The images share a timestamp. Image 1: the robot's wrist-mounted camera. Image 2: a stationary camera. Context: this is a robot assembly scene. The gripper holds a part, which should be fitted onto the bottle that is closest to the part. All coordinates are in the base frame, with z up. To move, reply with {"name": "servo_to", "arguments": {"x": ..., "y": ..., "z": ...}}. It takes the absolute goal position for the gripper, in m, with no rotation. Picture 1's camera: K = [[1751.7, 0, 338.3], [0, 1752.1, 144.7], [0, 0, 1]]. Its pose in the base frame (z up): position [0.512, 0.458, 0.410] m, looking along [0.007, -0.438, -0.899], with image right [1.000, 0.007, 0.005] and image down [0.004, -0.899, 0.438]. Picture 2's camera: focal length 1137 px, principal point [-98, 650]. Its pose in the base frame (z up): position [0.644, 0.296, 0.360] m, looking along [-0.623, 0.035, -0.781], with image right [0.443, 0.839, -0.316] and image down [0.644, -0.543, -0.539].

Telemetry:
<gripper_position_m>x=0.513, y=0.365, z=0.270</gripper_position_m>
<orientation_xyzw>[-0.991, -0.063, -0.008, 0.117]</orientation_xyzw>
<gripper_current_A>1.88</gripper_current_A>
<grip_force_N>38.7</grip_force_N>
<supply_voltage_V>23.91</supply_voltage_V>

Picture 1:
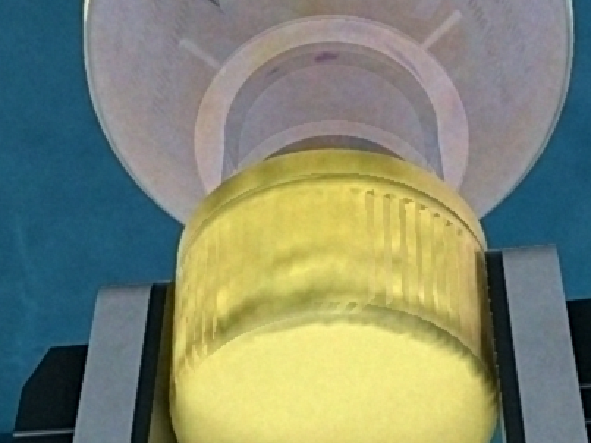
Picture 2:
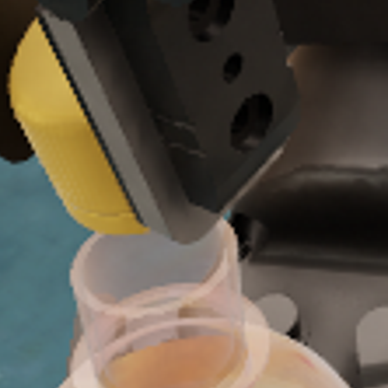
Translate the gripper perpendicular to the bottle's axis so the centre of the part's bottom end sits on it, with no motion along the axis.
{"name": "servo_to", "arguments": {"x": 0.513, "y": 0.360, "z": 0.270}}
